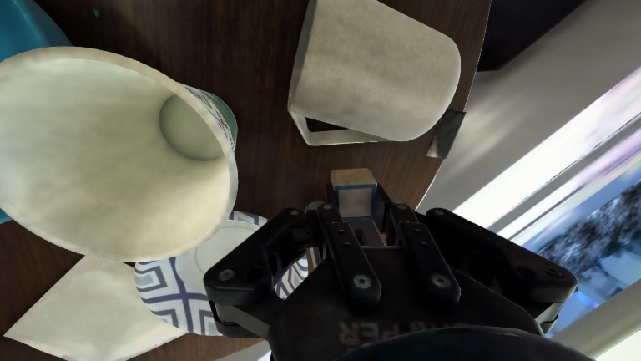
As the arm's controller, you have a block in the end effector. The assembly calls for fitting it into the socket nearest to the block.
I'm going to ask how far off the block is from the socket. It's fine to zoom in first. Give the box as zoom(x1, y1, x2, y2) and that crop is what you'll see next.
zoom(240, 130, 410, 300)
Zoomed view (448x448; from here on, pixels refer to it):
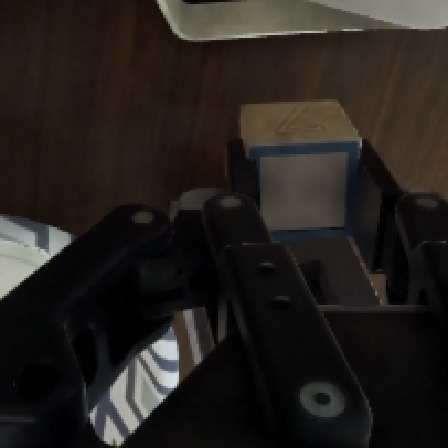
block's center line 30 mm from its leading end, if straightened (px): (299, 135)
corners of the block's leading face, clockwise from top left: (241, 191), (334, 186), (358, 239), (249, 244)
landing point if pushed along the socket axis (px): (292, 262)
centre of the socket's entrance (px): (286, 311)
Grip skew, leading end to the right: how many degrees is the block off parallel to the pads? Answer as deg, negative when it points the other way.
3
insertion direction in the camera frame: [0.05, 0.78, 0.63]
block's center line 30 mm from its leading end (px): (296, 120)
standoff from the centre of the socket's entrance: 22.9 mm
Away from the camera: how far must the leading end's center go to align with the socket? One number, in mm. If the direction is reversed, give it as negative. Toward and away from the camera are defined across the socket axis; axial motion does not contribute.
-18.8
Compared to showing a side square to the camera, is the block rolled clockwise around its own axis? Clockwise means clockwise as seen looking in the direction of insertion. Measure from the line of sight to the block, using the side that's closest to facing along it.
no
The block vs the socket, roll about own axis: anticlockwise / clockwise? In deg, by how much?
clockwise, 9 deg
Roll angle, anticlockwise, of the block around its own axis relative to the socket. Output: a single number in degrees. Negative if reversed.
-9
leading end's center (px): (295, 213)
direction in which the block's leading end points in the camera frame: [0.04, 0.92, 0.40]
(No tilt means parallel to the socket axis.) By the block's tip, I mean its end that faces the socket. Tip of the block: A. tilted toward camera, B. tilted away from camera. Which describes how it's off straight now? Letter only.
A
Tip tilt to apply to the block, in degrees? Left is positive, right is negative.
+2°
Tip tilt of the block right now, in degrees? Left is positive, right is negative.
-2°
